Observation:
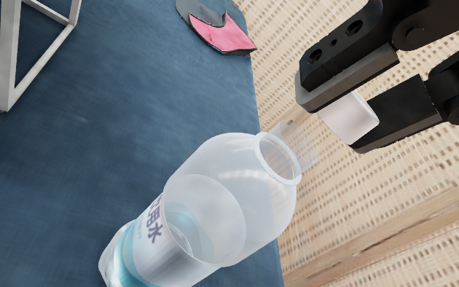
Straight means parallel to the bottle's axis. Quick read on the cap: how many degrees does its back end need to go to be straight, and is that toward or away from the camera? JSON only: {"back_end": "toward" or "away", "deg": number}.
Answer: {"back_end": "toward", "deg": 5}

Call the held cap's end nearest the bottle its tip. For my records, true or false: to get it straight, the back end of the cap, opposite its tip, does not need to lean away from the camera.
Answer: True
